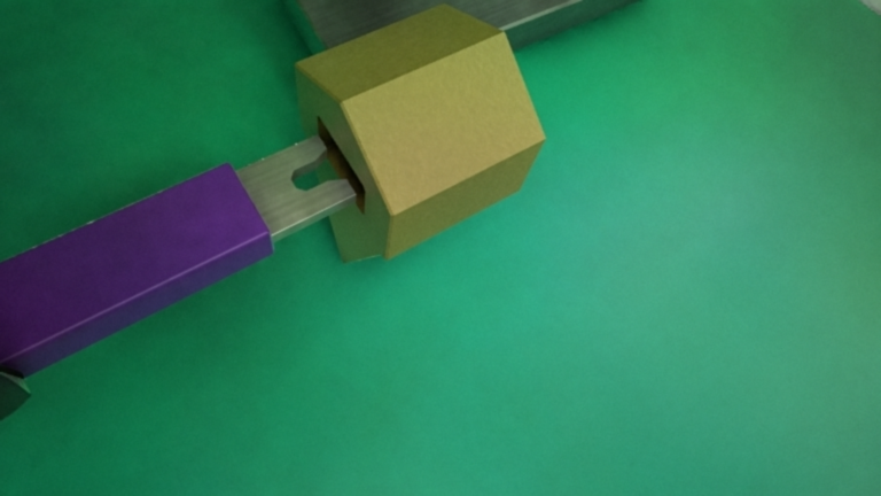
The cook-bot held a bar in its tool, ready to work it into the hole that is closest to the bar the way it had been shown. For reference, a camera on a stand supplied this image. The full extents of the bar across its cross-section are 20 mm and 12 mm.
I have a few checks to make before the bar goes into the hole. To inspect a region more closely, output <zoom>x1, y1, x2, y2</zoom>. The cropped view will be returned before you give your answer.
<zoom>30, 0, 430, 400</zoom>
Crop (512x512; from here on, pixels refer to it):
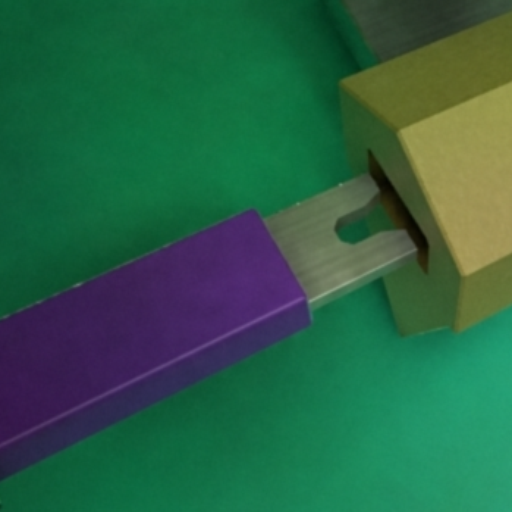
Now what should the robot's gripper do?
It's lined up and straight, so push it straight in.
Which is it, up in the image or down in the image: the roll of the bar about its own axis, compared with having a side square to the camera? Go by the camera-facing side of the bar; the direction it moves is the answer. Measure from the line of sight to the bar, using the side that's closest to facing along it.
Up
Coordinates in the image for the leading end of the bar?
[392, 214]
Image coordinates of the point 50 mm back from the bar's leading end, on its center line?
[120, 343]
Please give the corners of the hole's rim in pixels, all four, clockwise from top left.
[367, 144], [429, 242], [427, 277], [370, 186]
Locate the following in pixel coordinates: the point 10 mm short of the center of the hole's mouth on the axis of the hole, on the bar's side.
[348, 236]
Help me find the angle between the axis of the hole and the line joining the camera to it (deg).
76 degrees
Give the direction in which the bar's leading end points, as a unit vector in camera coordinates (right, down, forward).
[0.83, -0.45, 0.32]
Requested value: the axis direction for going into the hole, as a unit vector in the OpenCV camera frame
[0.84, -0.45, 0.31]
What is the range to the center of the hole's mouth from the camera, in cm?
15.6 cm
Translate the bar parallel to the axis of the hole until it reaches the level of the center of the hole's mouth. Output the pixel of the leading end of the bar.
[398, 212]
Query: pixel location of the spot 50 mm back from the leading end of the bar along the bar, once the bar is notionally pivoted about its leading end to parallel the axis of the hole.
[119, 342]
